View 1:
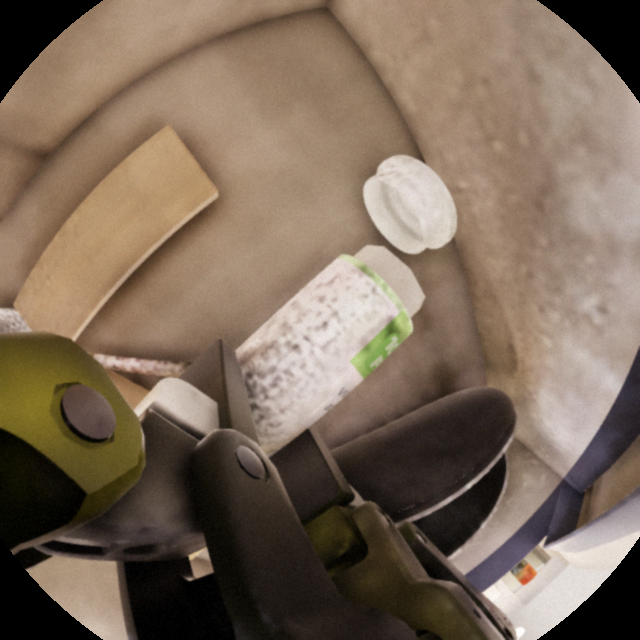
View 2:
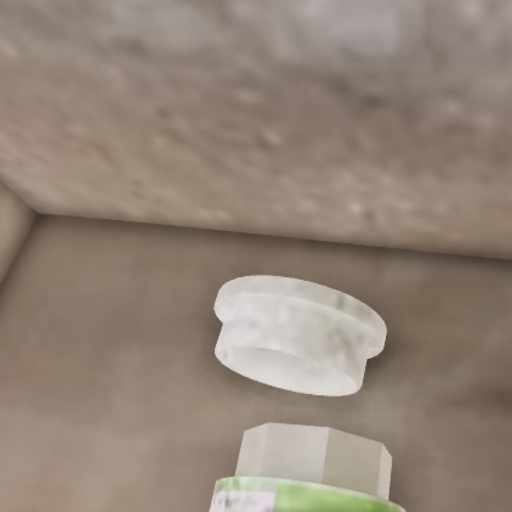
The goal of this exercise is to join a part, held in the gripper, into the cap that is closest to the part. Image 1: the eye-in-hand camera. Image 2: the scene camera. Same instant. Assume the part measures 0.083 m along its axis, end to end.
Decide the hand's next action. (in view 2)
Swing the part's back end 3° to the left and 4° away from the viewer, pivoting on its leading end. Move the part 8 mm to the left and 14 mm away from the viewer. Then push it straight in.
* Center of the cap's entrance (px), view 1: (392, 217)
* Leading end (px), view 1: (394, 276)
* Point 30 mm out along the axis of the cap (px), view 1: (315, 269)
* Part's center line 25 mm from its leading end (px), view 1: (329, 335)
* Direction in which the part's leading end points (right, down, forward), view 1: [0.75, -0.66, 0.05]
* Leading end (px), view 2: (318, 443)
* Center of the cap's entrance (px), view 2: (287, 372)
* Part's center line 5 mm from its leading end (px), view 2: (314, 476)
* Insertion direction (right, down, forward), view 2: [0.20, -0.87, 0.44]
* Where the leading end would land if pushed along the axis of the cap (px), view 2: (336, 363)
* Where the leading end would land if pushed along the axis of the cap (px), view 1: (426, 252)
